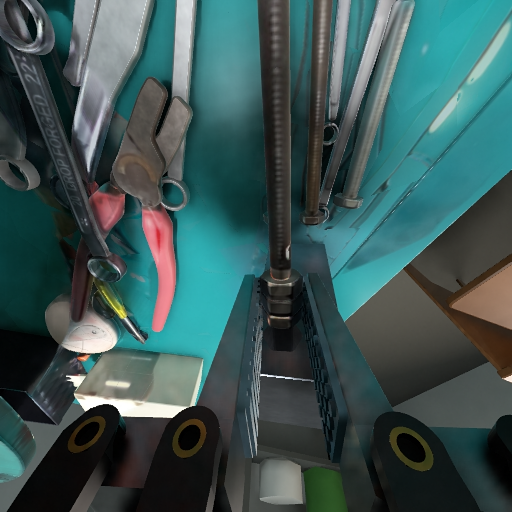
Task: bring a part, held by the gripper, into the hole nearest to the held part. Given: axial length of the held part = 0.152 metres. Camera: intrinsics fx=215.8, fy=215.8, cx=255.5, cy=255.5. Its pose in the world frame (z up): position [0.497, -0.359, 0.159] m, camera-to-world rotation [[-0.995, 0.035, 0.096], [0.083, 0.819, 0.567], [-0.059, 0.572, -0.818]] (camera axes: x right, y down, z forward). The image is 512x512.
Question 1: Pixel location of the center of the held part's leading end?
(282, 317)

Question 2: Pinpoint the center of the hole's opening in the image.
(282, 334)

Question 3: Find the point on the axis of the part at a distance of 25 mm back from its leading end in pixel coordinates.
(280, 270)

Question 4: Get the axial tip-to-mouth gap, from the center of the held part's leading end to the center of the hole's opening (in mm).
14 mm

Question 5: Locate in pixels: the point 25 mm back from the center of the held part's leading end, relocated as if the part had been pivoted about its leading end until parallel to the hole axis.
(281, 277)

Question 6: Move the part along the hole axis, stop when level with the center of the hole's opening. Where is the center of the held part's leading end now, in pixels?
(282, 334)

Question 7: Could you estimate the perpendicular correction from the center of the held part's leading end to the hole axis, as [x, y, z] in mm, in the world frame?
[0.1, 0.0, 0.0]

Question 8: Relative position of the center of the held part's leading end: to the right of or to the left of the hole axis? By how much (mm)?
0 mm

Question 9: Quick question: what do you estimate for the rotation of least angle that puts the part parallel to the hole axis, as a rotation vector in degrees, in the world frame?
[-11, 0, 0]

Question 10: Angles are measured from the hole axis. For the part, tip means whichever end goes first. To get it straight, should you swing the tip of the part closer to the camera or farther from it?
farther
